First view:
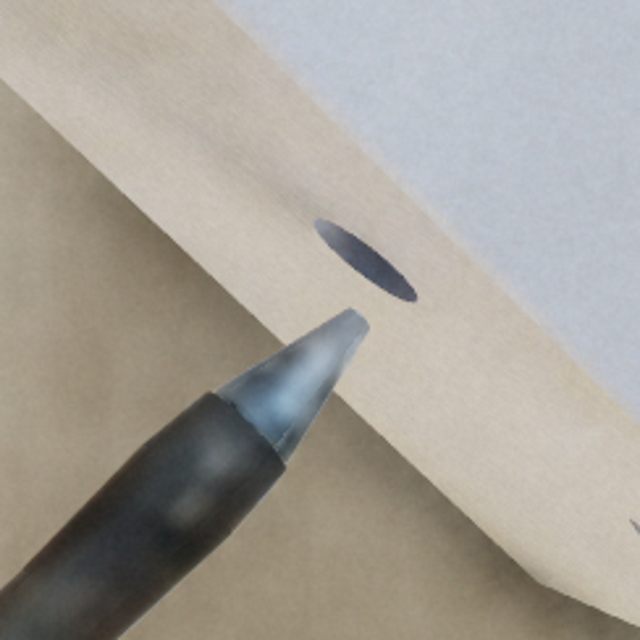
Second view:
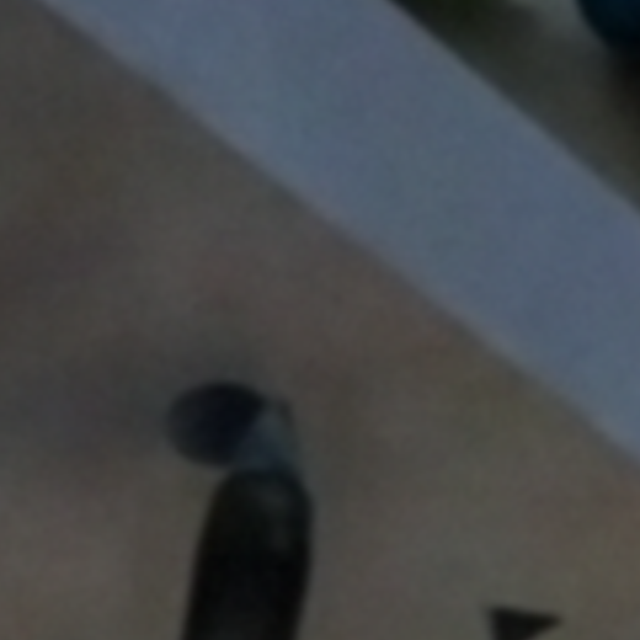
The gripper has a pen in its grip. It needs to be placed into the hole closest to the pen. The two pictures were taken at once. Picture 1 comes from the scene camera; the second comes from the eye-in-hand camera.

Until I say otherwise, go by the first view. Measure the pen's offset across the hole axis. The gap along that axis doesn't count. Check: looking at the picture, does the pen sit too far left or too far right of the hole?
Too far right

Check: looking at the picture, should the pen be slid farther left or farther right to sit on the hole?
Farther left

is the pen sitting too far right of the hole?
yes

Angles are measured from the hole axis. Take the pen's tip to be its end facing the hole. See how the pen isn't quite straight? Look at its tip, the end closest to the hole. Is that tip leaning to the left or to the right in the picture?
Right

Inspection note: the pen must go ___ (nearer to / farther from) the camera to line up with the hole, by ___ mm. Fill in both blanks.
Farther from, 9.7 mm
